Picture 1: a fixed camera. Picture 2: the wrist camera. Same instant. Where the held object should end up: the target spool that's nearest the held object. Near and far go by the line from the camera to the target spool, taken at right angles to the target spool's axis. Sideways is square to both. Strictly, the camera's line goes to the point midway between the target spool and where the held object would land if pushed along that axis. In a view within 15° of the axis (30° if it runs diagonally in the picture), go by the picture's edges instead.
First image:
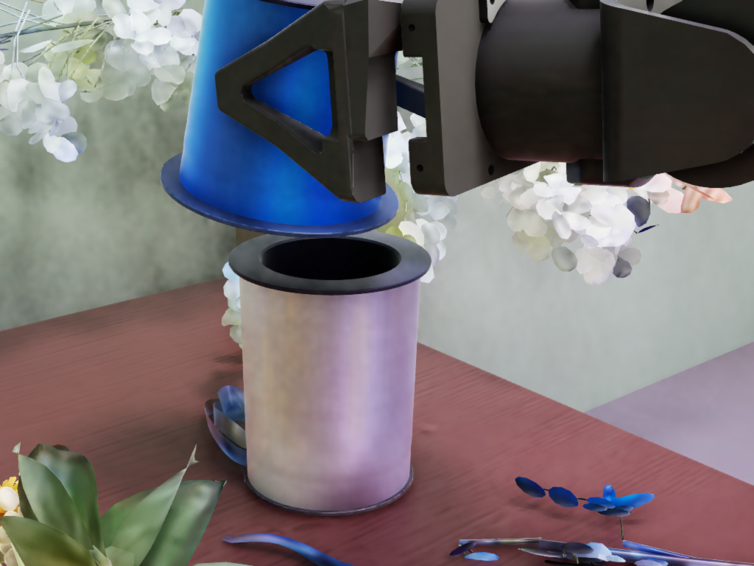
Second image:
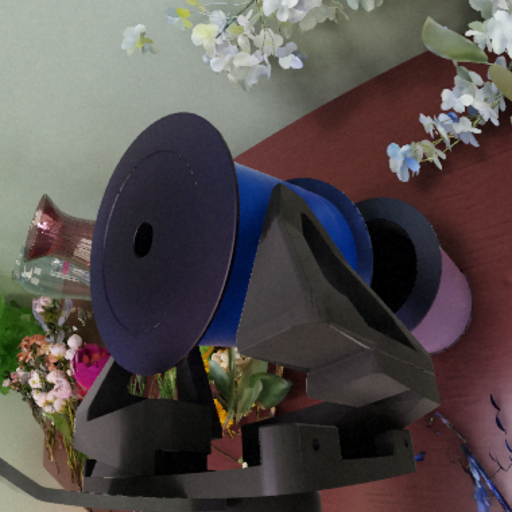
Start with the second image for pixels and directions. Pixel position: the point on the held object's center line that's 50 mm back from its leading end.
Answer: (216, 253)
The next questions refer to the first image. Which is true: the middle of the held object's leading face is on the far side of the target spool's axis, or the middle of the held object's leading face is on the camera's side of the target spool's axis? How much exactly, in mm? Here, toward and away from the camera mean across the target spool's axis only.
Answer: camera's side, 18.6 mm
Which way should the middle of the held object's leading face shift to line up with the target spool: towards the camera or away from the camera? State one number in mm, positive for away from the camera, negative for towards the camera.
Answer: +18.6
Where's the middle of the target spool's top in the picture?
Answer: (330, 256)
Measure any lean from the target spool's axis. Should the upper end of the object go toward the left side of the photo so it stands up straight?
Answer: Yes
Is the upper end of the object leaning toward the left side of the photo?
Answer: No
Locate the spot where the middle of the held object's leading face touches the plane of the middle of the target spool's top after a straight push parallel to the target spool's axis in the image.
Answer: (280, 270)
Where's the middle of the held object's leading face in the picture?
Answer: (280, 189)
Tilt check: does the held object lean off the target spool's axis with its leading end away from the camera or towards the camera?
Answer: away
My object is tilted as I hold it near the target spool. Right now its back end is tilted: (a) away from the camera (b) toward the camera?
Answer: b
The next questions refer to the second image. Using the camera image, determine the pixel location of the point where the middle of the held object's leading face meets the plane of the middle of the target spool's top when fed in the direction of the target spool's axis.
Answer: (325, 283)
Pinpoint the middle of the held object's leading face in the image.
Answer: (287, 268)
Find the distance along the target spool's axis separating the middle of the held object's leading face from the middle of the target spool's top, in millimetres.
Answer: 34.7 mm
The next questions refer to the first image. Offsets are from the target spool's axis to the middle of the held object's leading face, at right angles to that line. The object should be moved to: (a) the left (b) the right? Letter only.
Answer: b
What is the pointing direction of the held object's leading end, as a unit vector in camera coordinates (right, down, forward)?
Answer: [-0.15, 0.90, 0.41]
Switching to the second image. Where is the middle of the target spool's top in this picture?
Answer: (366, 270)
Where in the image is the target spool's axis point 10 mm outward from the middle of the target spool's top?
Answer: (357, 265)
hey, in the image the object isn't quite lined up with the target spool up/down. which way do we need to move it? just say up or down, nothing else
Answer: up
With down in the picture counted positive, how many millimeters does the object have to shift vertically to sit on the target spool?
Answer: -16.8 mm
